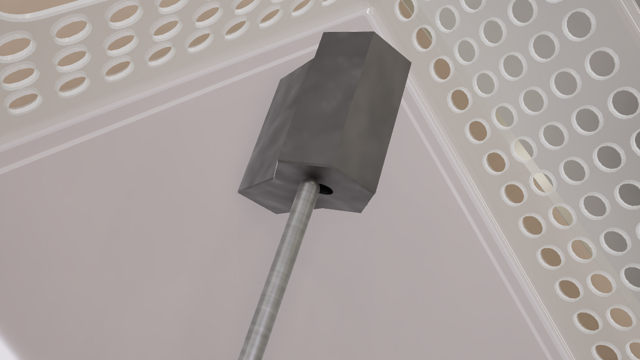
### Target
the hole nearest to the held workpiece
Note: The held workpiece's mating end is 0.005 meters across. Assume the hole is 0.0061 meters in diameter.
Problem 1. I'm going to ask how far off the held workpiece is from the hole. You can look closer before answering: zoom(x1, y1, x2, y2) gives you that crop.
zoom(220, 150, 380, 310)
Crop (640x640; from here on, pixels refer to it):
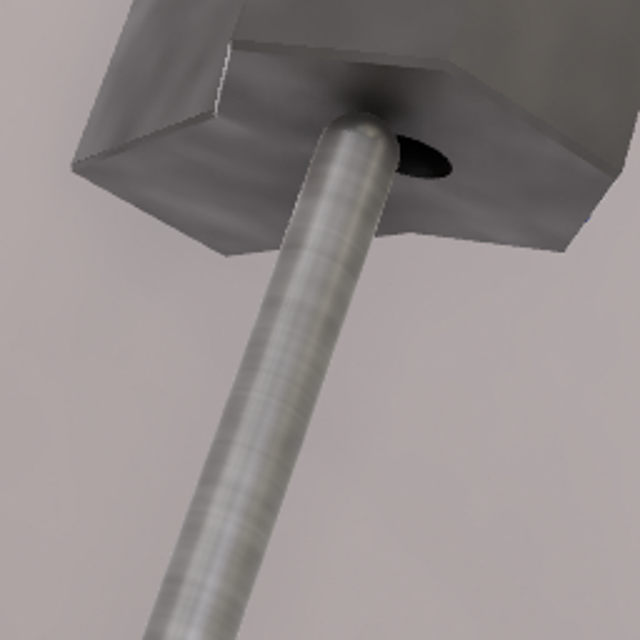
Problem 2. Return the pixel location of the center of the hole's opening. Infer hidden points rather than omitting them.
(405, 156)
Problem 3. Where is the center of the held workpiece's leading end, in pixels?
(370, 117)
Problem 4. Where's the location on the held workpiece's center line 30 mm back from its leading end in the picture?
(207, 587)
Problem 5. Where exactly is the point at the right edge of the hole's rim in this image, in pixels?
(451, 171)
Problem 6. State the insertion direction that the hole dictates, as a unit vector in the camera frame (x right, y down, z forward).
[0.28, -0.88, 0.39]
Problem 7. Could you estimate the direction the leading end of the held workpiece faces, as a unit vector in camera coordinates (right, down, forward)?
[0.30, -0.87, 0.40]
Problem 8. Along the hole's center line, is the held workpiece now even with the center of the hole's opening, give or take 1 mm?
yes
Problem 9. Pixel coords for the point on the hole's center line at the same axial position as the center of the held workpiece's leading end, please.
(404, 157)
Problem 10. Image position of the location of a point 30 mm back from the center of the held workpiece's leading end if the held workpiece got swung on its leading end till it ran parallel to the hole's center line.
(215, 590)
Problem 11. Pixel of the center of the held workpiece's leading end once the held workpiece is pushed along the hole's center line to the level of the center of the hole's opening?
(371, 116)
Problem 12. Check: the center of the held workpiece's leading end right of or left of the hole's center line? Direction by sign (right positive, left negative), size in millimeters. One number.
-3
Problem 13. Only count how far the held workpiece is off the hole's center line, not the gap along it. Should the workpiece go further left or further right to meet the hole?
right
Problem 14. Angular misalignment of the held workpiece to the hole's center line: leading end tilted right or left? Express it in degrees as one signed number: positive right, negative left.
+1
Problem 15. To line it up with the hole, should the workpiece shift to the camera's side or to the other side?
the other side
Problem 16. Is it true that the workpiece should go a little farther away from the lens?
Yes
